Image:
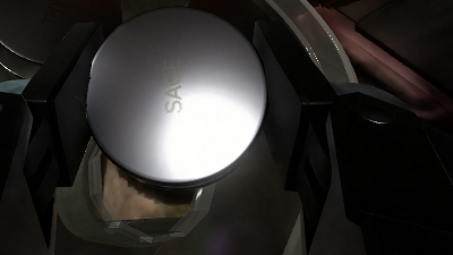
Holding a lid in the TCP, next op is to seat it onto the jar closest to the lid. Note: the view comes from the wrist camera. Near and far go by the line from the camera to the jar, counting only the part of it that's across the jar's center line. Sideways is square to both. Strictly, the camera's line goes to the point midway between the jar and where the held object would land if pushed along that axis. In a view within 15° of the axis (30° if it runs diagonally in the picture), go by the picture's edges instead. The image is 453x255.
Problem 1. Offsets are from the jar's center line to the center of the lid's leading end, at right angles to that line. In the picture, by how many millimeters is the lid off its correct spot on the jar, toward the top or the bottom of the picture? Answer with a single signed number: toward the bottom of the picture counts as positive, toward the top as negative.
-13.0 mm
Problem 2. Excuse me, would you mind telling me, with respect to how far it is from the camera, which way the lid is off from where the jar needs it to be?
Too far from the camera
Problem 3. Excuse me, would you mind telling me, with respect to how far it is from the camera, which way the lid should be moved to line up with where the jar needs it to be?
Nearer the camera
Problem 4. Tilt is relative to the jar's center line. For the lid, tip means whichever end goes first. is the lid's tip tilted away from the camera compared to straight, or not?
yes
